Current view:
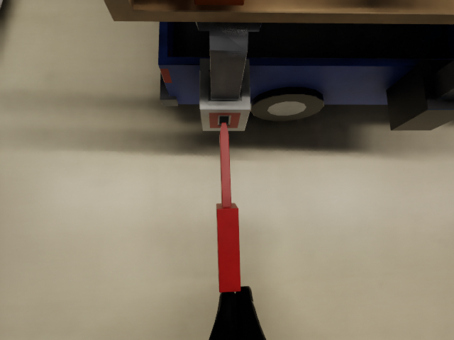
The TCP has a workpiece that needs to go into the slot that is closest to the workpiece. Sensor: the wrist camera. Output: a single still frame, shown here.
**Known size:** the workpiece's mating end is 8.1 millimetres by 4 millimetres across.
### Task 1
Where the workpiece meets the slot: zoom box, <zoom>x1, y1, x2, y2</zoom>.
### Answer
<zoom>160, 70, 290, 200</zoom>
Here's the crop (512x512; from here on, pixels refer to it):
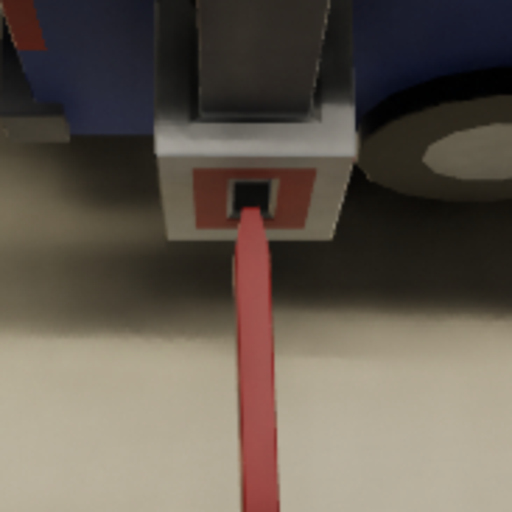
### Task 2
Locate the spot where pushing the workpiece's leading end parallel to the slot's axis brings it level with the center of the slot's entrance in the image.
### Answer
(249,183)
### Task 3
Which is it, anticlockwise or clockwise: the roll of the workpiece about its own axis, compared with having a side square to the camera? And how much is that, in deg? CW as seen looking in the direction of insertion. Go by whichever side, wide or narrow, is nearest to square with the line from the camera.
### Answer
3 degrees clockwise
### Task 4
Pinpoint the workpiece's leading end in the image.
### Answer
(249,209)
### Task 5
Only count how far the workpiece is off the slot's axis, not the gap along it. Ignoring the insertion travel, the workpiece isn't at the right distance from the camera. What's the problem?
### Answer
It's too close to the camera.
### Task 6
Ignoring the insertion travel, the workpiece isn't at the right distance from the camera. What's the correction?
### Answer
Move it farther from the camera.
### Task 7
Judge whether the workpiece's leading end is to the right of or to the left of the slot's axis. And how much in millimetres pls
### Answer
0.3 mm left
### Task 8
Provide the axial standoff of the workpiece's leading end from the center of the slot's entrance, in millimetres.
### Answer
3.1
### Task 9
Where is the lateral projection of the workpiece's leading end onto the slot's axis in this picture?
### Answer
(252,224)
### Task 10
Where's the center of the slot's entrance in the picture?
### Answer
(252,199)
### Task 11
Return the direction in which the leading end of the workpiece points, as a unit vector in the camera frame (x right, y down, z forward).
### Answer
[-0.03, -1.00, -0.02]
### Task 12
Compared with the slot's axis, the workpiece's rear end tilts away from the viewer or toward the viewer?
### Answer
Away
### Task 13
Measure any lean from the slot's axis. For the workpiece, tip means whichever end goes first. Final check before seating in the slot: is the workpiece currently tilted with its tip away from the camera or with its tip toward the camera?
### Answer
It is tilted with its tip 11° toward the camera.
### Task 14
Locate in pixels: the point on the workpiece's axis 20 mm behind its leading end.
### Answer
(254,383)
